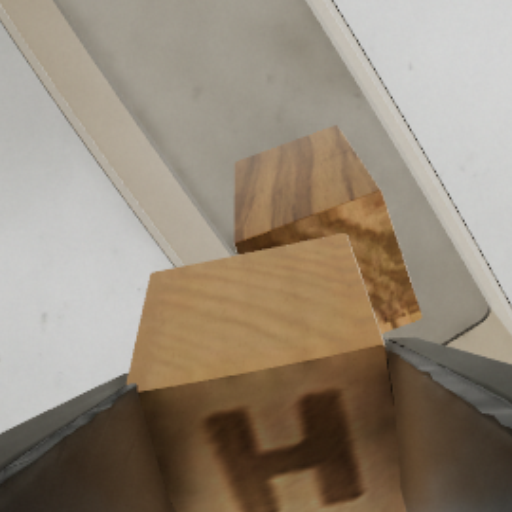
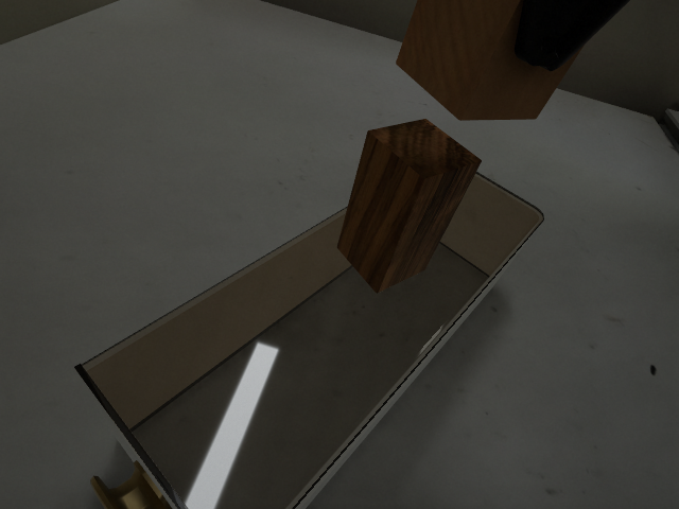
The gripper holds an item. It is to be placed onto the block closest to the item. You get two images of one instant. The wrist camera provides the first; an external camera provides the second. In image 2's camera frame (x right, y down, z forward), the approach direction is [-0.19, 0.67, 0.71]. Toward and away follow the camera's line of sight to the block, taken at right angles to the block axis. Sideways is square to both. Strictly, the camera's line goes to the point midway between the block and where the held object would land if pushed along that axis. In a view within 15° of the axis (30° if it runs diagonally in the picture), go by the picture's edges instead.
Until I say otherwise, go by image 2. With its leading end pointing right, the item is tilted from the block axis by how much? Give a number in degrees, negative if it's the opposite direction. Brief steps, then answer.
Leading end at (464, 91)
20 mm back along its center line: (503, 12)
If it were straight, that would be at (499, 11)
The difference has a component of 4.9 px right
At about 4.23 px/mm, that's 4.9 / 4.23 = 1.2 mm
Its tail end leans asin(1.2 / 20) = 3° that way, so its leading end points left
So: -3
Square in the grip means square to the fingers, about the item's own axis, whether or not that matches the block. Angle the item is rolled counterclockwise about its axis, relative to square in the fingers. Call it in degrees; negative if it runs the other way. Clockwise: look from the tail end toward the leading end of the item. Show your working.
Across its leading end, its midline runs from (434, 66) to (500, 120)
Square in the fingers, that would run from (438, 67) to (496, 120)
So it's rolled about 6° counterclockwise
So: 6
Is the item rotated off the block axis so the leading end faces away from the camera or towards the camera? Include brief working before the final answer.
Leading end at (464, 91)
20 mm back along its center line: (503, 12)
If it were straight, that would be at (499, 11)
The difference has a component of 0.7 px away from the camera
At about 0.95 px/mm, that's 0.7 / 0.95 = 0.7 mm
Its tail end leans asin(0.7 / 20) = 2° that way, so its leading end points towards the camera
So: Towards
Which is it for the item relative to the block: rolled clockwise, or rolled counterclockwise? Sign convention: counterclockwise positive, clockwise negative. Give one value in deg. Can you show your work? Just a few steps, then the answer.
Across its leading end, its midline runs from (434, 66) to (500, 120)
Matched to the block, that would run from (429, 66) to (505, 120)
So it's rolled about 8° clockwise
So: -8
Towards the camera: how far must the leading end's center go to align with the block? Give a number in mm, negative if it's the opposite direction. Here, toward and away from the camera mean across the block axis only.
-12.9
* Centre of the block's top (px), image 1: (332, 283)
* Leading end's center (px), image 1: (268, 334)
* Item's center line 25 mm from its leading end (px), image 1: (277, 441)
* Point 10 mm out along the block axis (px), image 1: (339, 307)
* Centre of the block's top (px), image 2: (425, 145)
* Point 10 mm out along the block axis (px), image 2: (435, 118)
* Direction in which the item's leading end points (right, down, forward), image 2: [-0.25, 0.68, 0.69]
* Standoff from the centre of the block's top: 25.5 mm
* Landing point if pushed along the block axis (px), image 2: (432, 168)
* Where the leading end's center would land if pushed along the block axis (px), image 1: (261, 268)
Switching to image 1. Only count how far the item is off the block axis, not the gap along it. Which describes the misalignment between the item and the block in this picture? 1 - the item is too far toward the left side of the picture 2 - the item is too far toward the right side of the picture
1
